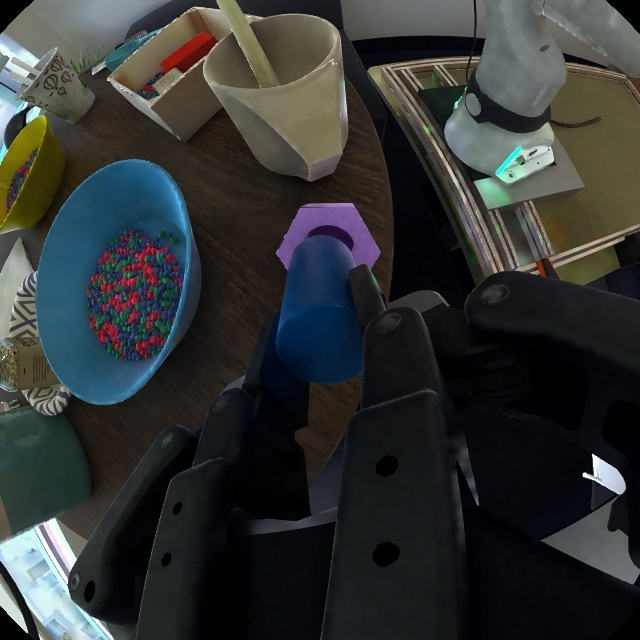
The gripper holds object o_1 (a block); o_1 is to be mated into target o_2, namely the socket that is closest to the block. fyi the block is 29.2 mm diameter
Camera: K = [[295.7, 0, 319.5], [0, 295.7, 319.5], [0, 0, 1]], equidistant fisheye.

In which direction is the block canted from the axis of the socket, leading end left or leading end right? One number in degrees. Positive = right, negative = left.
-6
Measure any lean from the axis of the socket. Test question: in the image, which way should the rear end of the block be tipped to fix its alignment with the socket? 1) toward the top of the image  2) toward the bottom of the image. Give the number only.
1
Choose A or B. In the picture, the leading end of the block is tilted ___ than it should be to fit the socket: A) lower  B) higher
B
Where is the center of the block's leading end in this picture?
(321, 265)
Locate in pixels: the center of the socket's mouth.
(327, 252)
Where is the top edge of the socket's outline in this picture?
(328, 225)
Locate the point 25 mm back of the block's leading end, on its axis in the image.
(323, 291)
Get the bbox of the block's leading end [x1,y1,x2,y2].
[289, 234, 353, 293]
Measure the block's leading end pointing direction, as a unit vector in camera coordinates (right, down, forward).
[-0.02, -0.55, 0.83]
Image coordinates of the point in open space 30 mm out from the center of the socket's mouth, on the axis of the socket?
(324, 266)
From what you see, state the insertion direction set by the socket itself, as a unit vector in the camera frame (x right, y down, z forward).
[0.07, -0.42, 0.90]
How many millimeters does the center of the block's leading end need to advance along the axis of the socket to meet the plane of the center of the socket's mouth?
Can't tell exactly when looking along the axis: about 20 to 37 mm. A look from the side would help.
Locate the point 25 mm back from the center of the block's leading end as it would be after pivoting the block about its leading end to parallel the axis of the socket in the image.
(317, 282)
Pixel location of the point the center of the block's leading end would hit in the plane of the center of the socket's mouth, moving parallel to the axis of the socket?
(324, 253)
